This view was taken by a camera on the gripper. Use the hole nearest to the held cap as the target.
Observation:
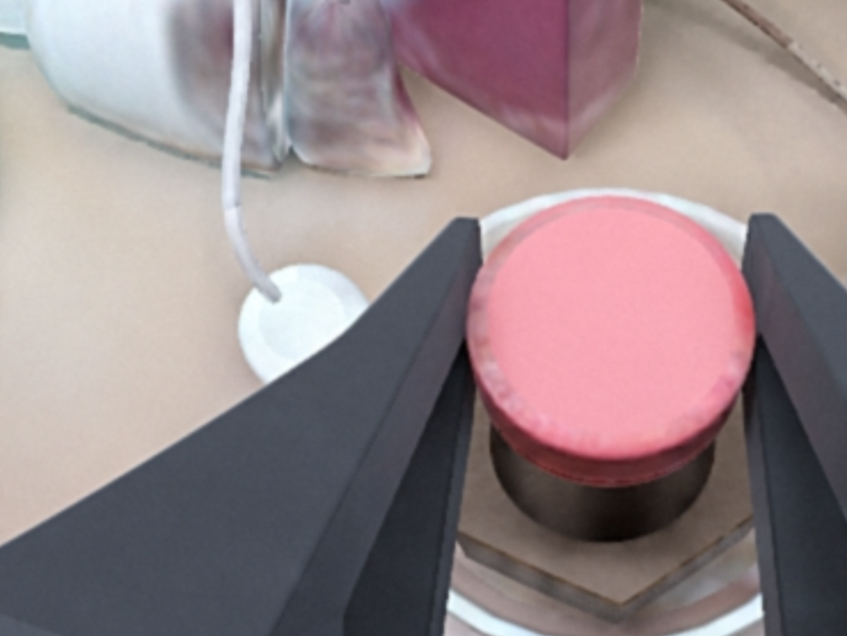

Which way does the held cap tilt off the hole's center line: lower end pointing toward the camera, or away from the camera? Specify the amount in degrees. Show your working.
If it were straight, the held cap would be seen about 22° from end-on
It's seen about 16° from end-on
Its back end leans 22 - 16 = 6° toward the camera, so its lower end points away from the camera
Answer: away, 6°

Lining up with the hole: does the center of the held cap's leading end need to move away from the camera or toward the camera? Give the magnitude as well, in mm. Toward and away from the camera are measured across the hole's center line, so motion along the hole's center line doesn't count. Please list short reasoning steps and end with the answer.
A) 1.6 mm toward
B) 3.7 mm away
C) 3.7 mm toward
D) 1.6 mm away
Lower end at (608, 362), hole at (602, 438)
Gap along the axis ≈ 38.0 mm
Pushed straight in, it lands at (602, 447)
Its miss has a component of 9.3 px toward the camera
Scale that way ≈ 5.79 px/mm
Offset = 9.3 / 5.79 = 1.6 mm
Answer: D
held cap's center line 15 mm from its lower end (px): (610, 325)
